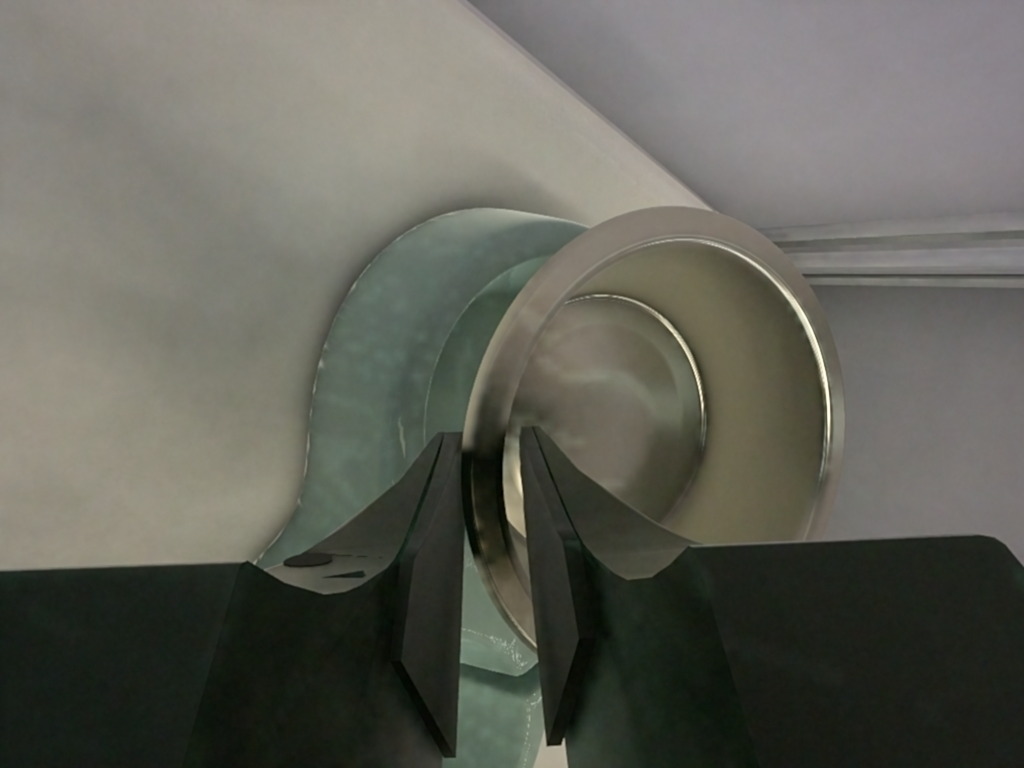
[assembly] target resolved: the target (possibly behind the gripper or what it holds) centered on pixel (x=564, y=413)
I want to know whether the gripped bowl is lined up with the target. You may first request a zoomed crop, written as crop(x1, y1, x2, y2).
crop(310, 70, 890, 650)
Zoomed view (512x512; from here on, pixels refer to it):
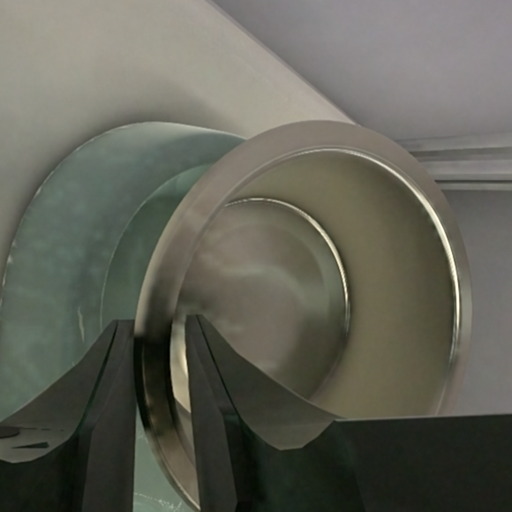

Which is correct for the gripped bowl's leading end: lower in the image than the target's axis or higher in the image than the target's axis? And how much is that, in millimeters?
Lower, 2.2 mm

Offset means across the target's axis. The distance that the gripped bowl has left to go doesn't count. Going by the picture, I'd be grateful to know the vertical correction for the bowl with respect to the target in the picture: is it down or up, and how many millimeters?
Up, 2.2 mm

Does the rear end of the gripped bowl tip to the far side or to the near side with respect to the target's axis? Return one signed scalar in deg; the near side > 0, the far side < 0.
12

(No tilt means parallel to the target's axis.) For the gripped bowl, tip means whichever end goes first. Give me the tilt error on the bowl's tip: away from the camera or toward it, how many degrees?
Away from the camera, 12°

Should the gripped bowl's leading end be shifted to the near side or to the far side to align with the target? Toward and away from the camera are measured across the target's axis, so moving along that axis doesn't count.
Far side

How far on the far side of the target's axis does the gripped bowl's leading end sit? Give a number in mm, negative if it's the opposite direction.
-9.5

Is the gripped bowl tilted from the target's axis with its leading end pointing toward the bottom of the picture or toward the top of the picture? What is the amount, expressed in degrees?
Down, 2°

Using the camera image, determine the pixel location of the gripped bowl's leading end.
(256, 317)

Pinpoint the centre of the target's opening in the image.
(224, 302)

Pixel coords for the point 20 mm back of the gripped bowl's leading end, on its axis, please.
(288, 326)

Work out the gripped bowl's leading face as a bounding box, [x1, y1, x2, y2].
[145, 196, 347, 437]

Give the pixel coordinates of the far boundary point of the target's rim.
(308, 328)

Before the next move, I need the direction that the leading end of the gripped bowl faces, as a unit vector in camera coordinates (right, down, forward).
[-0.43, -0.07, 0.90]

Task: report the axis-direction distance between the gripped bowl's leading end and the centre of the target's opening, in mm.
29.9 mm

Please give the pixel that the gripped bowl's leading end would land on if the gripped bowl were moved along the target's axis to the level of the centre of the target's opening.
(208, 302)
